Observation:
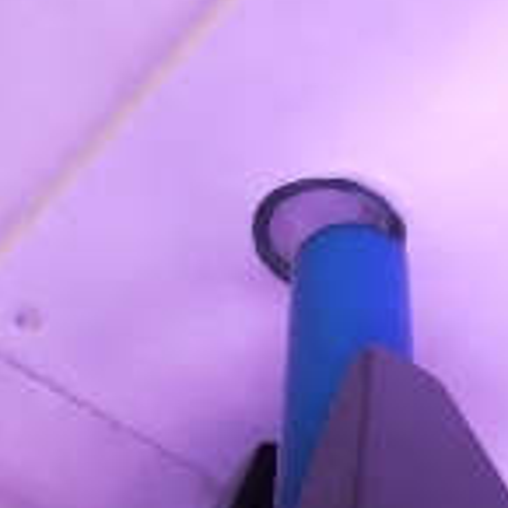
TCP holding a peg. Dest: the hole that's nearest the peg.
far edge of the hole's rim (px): x=324, y=281
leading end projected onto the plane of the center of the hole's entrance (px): x=353, y=238
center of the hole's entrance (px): x=328, y=237
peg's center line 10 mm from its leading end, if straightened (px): x=345, y=324
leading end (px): x=350, y=266
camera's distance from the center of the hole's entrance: 15.0 cm

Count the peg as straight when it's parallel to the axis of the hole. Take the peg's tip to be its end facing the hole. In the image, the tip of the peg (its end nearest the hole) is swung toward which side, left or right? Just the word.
left

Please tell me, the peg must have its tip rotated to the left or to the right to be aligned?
To the right.

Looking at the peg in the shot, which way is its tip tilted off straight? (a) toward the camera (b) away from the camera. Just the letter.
b

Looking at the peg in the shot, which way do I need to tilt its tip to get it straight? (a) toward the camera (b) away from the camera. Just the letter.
a
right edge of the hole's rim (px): x=389, y=244
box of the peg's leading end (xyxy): [292, 220, 408, 311]
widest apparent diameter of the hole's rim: 122 px
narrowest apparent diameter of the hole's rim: 91 px
